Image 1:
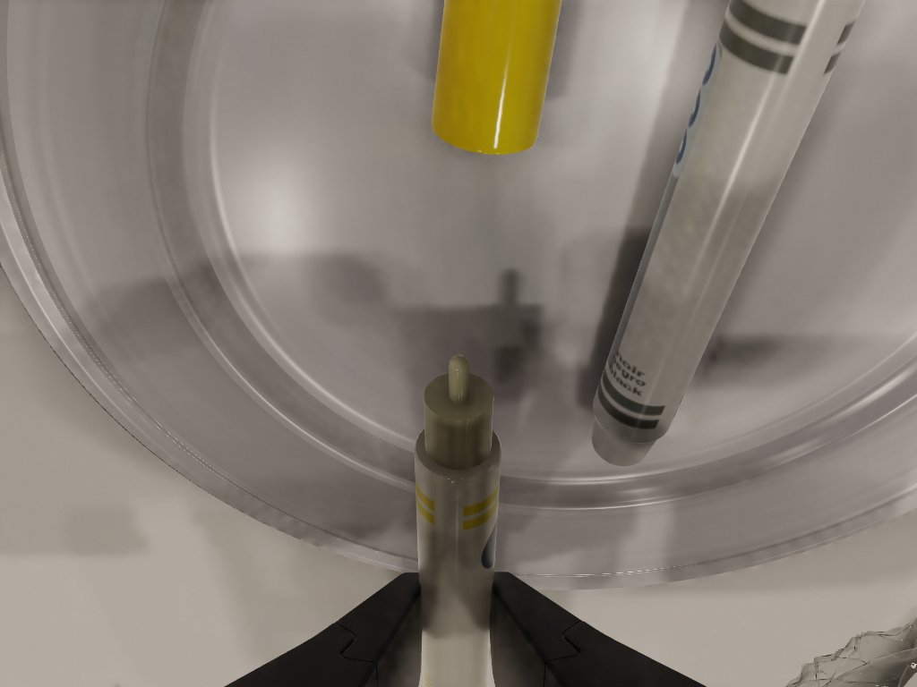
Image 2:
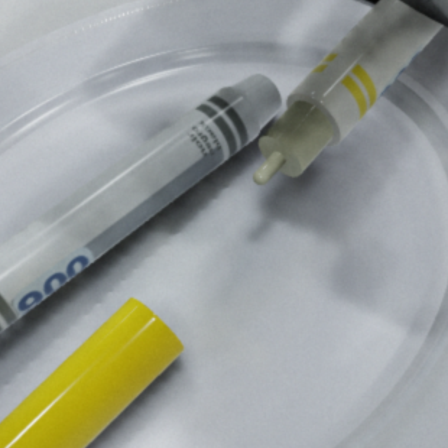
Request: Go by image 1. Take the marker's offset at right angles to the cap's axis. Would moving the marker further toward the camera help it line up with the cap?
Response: No
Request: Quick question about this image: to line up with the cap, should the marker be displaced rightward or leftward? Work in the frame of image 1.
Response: It should be displaced leftward.
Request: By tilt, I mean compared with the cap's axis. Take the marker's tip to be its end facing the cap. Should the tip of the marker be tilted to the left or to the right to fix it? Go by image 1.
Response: The tip should be tilted to the right.
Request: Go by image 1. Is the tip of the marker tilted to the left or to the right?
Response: The tip is tilted to the left.
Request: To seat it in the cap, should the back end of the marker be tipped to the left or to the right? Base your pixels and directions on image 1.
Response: left
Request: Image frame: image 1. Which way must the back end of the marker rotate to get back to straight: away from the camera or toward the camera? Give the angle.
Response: Toward the camera, 2°
